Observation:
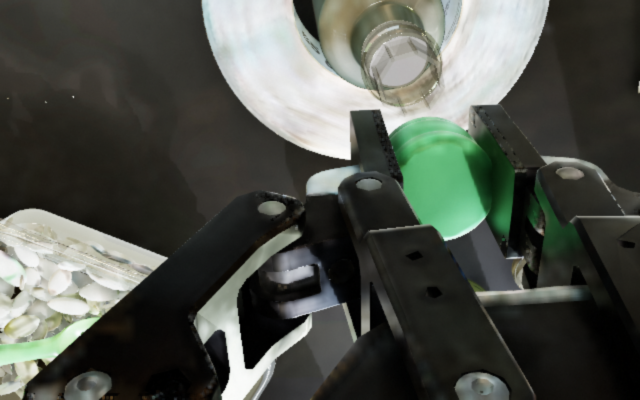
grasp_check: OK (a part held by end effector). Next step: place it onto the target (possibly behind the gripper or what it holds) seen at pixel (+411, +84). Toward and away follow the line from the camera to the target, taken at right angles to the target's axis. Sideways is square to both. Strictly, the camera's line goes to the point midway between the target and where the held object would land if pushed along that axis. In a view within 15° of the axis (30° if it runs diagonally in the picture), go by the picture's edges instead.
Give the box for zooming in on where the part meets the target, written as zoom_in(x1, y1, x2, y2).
zoom_in(250, 0, 550, 300)
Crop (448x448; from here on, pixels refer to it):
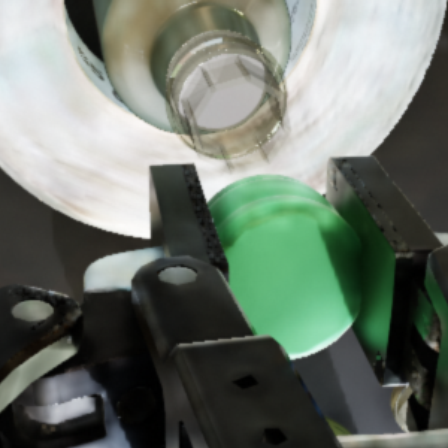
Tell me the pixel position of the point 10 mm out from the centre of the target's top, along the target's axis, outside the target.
(249, 143)
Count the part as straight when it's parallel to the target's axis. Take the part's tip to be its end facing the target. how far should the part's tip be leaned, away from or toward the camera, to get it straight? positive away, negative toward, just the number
-6°
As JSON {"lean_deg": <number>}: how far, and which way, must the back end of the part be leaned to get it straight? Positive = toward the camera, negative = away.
{"lean_deg": -6}
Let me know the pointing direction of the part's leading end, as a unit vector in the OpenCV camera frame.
[-0.05, -0.36, 0.93]
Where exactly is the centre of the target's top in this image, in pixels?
(240, 126)
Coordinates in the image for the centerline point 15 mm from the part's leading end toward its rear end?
(282, 278)
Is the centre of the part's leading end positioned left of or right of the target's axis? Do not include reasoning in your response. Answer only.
left
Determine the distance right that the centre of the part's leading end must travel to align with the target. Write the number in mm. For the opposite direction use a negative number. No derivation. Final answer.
5.7
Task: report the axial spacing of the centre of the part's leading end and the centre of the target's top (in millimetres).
38.6 mm
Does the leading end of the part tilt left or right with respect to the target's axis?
left
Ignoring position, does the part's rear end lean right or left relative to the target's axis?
right
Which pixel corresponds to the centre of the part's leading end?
(263, 247)
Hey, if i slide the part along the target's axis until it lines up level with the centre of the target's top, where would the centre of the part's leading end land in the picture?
(227, 165)
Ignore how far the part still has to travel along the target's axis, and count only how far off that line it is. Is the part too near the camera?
No
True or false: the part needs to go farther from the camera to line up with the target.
False
